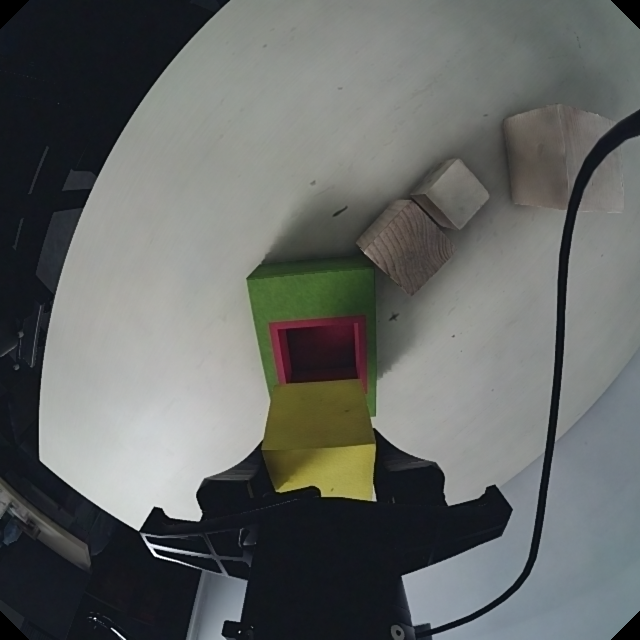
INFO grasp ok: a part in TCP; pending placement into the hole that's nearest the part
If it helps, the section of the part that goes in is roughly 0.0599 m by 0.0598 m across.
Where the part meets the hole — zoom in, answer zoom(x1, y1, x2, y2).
zoom(190, 240, 470, 520)
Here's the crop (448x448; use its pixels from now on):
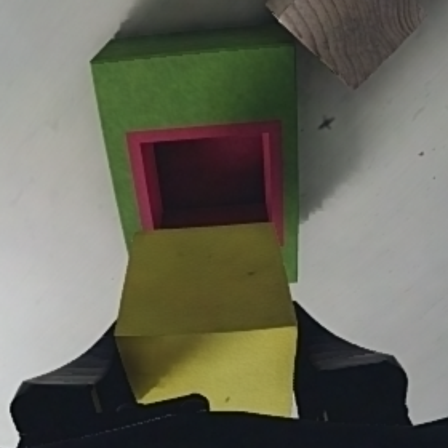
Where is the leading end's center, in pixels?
(208, 279)
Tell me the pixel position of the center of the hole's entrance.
(209, 194)
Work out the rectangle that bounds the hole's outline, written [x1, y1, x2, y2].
[138, 132, 272, 247]
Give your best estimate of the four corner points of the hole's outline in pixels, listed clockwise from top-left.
(138, 143), (268, 132), (272, 238), (157, 247)
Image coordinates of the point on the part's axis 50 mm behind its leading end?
(210, 365)
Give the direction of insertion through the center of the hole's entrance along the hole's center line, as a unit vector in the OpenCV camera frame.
[0.01, -0.39, 0.92]
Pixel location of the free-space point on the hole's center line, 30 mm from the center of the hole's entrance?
(209, 229)
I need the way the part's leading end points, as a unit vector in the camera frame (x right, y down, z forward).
[-0.02, -0.39, 0.92]
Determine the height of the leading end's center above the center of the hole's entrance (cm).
3.54 cm
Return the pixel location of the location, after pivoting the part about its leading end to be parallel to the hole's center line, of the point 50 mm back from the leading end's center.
(207, 364)
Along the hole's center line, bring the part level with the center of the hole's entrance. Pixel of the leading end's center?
(208, 234)
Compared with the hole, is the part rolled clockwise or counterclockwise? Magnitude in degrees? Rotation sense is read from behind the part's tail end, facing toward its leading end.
Clockwise, 1 deg
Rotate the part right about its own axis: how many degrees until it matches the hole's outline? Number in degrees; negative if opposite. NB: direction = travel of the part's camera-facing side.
-1
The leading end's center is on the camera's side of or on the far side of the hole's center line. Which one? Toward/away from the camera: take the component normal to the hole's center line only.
Far side
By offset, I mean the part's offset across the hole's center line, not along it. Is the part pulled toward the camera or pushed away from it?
pushed
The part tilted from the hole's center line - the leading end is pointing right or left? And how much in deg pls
Left, 1 deg
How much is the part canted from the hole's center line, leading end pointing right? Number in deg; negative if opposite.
-1
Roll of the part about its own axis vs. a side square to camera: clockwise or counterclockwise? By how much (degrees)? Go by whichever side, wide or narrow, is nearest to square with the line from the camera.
Counterclockwise, 3 deg
